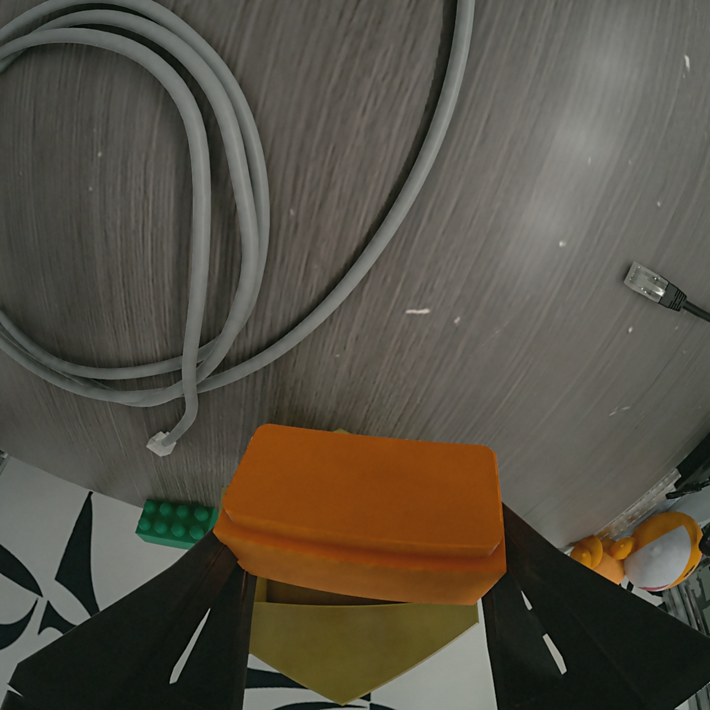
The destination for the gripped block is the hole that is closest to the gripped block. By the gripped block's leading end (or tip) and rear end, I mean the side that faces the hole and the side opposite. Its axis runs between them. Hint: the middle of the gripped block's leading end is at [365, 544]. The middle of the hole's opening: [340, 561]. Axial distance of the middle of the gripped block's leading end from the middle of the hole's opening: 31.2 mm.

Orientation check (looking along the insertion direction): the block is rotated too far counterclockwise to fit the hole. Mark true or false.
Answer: False
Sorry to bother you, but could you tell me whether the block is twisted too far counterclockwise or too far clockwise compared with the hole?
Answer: Clockwise
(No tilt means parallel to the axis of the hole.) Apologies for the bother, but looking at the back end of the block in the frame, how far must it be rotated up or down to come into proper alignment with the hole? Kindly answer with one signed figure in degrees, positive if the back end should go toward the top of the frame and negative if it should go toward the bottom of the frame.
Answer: -15.0°
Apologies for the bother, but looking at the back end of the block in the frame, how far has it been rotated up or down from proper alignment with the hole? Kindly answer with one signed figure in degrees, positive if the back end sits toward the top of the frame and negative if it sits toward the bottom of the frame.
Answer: +15.0°
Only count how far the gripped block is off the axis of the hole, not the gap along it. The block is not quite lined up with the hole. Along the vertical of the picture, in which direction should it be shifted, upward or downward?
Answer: Downward
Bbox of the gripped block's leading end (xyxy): [245, 483, 474, 605]
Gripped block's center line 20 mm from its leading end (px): [365, 513]
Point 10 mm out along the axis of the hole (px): [338, 559]
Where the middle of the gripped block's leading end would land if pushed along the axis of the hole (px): [366, 555]
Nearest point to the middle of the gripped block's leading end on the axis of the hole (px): [332, 551]
